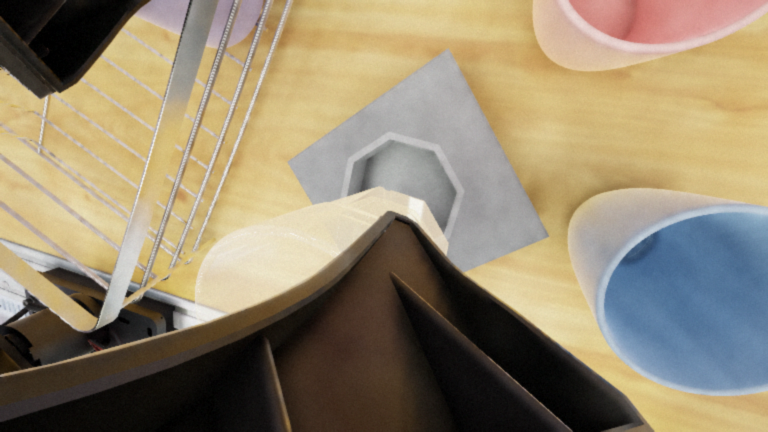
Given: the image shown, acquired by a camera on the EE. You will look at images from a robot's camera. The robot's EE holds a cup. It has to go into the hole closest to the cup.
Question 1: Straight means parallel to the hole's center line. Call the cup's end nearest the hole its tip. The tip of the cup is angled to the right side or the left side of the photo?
It is angled to the right side.
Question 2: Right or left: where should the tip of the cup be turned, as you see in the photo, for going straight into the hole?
left
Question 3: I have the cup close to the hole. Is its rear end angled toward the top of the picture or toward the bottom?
Bottom
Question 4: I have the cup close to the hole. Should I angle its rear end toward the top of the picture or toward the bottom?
Top
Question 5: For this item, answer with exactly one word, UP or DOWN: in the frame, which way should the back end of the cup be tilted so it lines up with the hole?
UP
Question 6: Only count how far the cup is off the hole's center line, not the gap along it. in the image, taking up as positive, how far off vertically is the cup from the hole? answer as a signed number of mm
-19.9 mm
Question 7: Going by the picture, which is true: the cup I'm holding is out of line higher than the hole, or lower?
lower
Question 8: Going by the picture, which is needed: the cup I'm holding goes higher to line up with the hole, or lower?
higher
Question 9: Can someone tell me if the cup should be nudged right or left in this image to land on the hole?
It should be nudged left.
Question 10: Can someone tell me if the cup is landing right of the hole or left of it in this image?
It's landing right of it.
